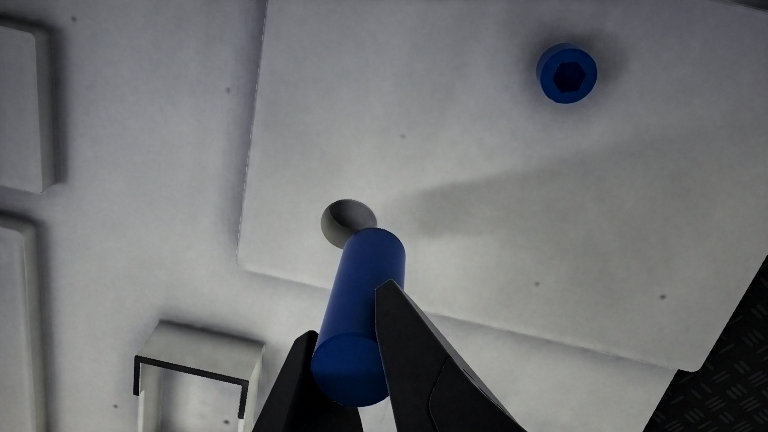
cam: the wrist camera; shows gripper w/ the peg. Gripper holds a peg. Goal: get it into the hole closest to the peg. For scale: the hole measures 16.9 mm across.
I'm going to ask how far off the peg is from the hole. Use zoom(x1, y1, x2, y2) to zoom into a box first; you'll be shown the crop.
zoom(190, 72, 550, 432)
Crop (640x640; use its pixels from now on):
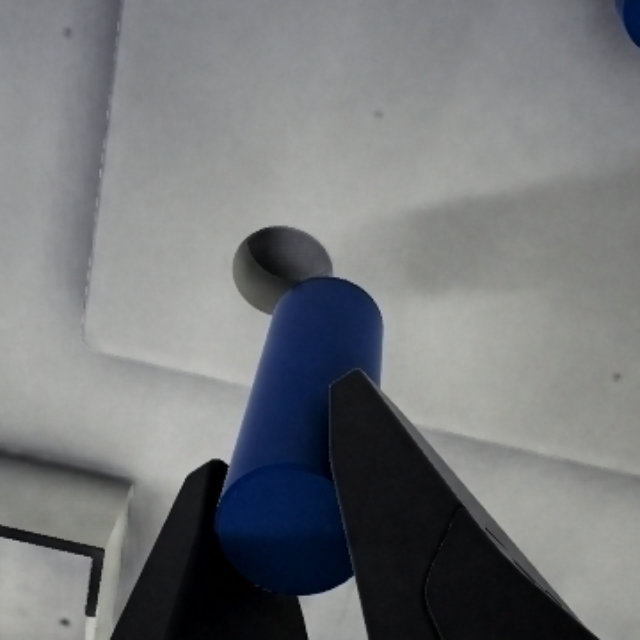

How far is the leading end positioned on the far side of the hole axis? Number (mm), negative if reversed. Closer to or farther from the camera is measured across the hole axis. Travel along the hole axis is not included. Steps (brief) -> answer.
Leading end at (327, 327), hole at (282, 272)
Gap along the axis ≈ 23.6 mm
Pushed straight in, it lands at (341, 256)
Its miss has a component of 30.7 px towards the camera
Scale that way ≈ 5.37 px/mm
Offset = 30.7 / 5.37 = 5.7 mm
So: -5.7

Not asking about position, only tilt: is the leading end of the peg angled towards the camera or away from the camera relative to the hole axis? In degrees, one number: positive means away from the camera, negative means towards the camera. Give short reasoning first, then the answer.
If it were straight, the peg would be seen about 30° from end-on
It's seen about 26° from end-on
Its rear end leans 30 - 26 = 4° towards the camera, so its leading end points away from the camera
So: 4

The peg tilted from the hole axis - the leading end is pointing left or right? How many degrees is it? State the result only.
0°

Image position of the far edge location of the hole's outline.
(272, 315)

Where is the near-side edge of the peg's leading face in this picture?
(340, 276)

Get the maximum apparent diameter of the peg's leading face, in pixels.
112

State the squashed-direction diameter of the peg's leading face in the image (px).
101

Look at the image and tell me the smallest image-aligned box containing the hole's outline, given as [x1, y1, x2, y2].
[232, 226, 332, 315]

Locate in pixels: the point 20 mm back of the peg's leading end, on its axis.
(316, 394)

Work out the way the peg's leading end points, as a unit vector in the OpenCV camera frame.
[0.06, -0.37, 0.93]

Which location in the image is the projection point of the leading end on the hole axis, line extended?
(260, 345)

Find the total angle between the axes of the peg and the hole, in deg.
5

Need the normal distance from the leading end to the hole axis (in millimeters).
10.5
